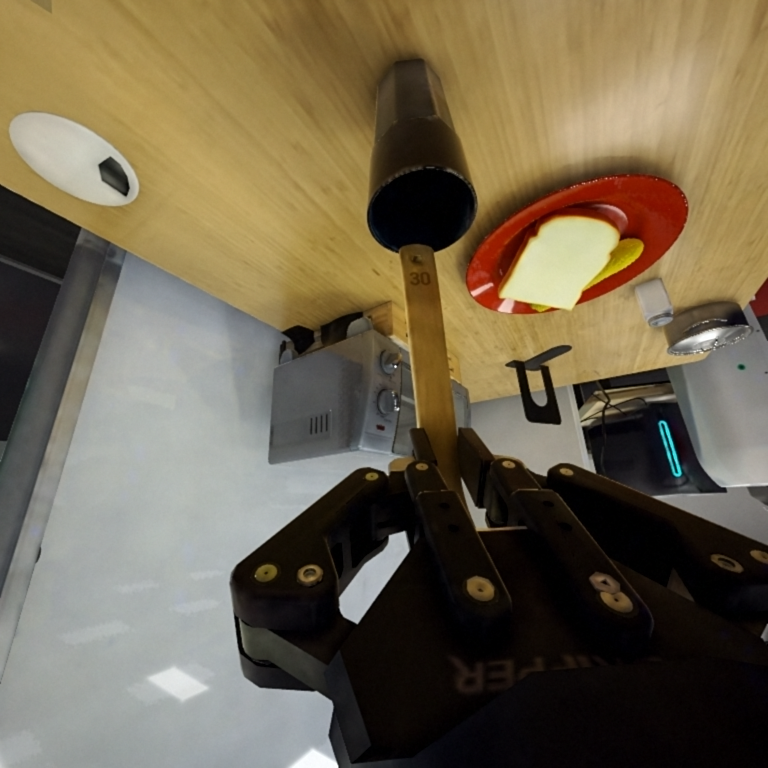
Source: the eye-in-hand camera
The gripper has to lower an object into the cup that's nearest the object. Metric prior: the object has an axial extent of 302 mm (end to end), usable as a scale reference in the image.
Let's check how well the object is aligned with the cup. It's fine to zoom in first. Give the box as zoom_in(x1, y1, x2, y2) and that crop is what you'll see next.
zoom_in(310, 140, 540, 370)
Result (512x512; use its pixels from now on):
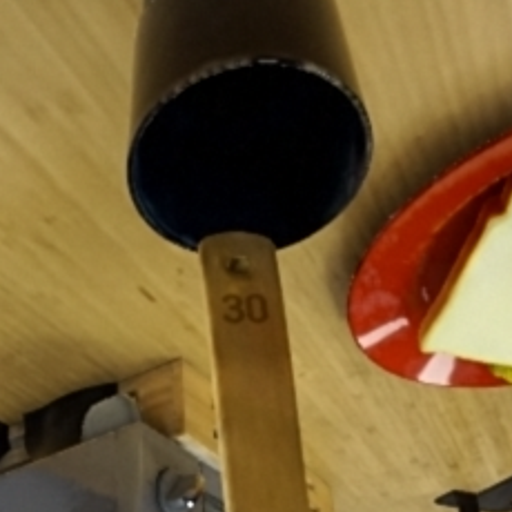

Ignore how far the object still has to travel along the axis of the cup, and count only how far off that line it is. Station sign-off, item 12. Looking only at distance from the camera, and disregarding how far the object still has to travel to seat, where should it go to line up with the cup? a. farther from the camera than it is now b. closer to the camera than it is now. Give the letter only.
b

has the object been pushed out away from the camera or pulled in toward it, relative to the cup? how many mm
pushed out away from the camera, 9.6 mm

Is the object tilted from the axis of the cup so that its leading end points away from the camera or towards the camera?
Away

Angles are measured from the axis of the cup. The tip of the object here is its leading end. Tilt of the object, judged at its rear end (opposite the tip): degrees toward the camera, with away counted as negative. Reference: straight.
7°

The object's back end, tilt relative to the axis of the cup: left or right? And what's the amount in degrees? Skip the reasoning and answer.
Right, 1°
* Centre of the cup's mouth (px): [248, 174]
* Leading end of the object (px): [233, 240]
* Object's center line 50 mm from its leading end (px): [247, 362]
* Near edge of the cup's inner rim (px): [239, 68]
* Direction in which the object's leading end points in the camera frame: [-0.04, -0.89, 0.46]
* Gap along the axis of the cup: 16.6 mm
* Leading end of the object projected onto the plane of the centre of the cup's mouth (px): [229, 200]
